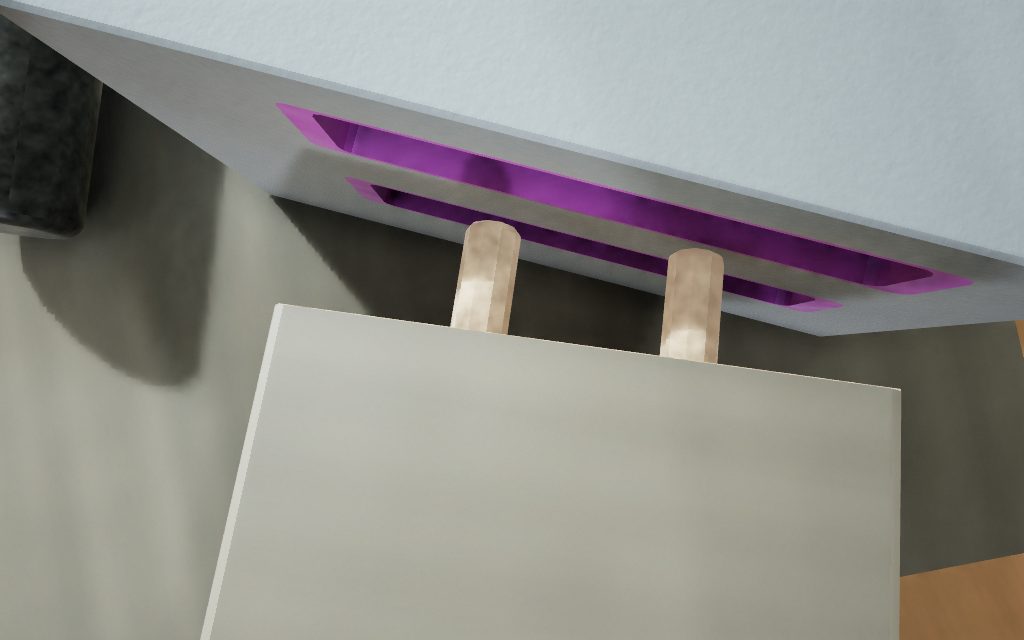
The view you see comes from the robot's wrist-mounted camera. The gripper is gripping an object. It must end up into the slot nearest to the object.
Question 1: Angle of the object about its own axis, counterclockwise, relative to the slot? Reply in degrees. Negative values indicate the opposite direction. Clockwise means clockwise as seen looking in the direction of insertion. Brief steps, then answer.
Across its leading end, its midline runs from (466, 224) to (724, 259)
Matched to the slot, that would run from (466, 223) to (724, 259)
So it's rolled about 1° counterclockwise
=> 1
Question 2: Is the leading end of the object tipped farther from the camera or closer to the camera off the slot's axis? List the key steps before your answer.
If it were straight, the object would be seen about 80° from end-on
It's seen about 69° from end-on
Its back end leans 80 - 69 = 11° closer to the camera, so its leading end points farther from the camera
=> Farther
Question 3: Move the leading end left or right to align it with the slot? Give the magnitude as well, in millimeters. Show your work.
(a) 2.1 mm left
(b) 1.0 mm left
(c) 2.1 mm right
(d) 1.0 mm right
Leading end at (595, 241), slot at (614, 206)
Gap along the axis ≈ 4.2 mm
Pushed straight in, it lands at (605, 204)
Its miss has a component of 9.2 px left
Scale that way ≈ 9.29 px/mm
Offset = 9.2 / 9.29 = 1.0 mm
=> d
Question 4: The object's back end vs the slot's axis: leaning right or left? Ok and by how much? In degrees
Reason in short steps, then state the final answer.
Leading end at (595, 241)
30 mm back along its center line: (562, 527)
If it were straight, that would be at (525, 514)
The difference has a component of 37.8 px right
At about 9.86 px/mm, that's 37.8 / 9.86 = 3.8 mm
Its back end leans asin(3.8 / 30) = 7° that way, so its leading end points left
=> Right, 7°
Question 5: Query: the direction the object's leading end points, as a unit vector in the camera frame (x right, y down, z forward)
[0.14, -0.96, 0.25]
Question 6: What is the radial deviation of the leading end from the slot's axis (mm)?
1.0 mm
